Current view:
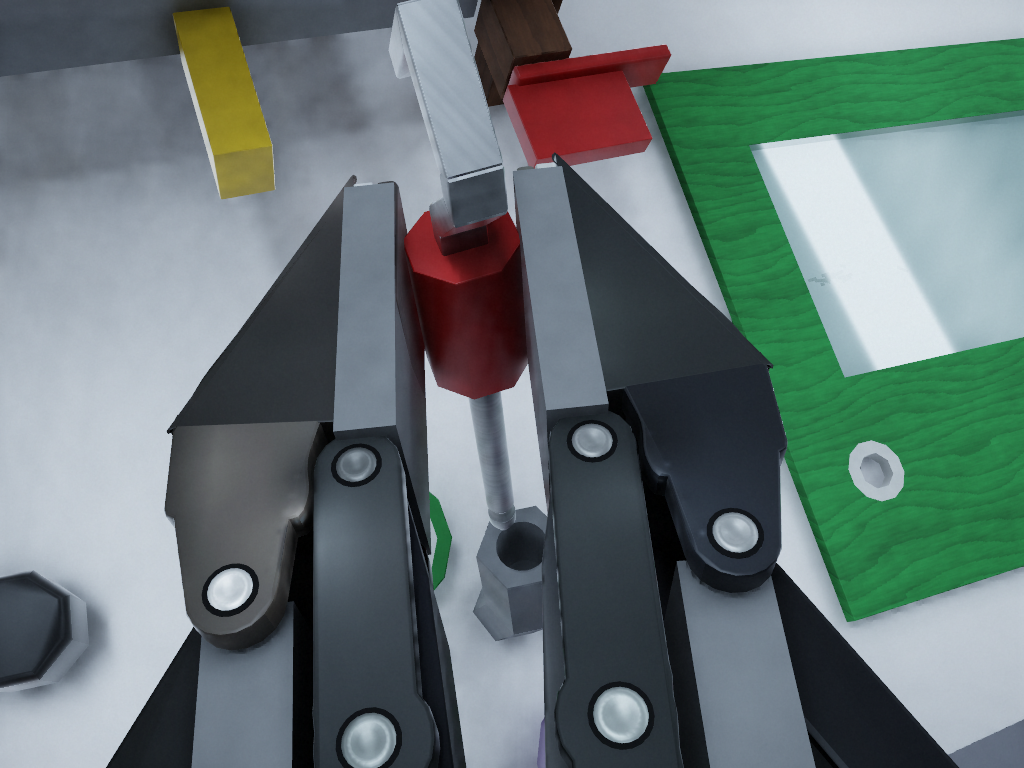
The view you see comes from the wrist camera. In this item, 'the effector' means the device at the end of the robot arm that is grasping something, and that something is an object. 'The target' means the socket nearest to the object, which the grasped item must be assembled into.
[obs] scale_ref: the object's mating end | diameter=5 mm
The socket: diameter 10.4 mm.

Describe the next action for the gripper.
Swing the object's tail end 4.0° closer to the camera, pivoting on its leading end. Move the object 3.1 mm right. Then slide it straight in.
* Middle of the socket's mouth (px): (522, 545)
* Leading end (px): (503, 525)
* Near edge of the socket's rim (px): (525, 570)
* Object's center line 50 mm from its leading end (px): (479, 358)
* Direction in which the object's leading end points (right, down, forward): [0.06, 0.61, 0.79]
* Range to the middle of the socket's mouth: 17.7 cm
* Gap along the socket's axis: 11.0 mm
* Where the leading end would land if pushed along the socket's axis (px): (506, 548)
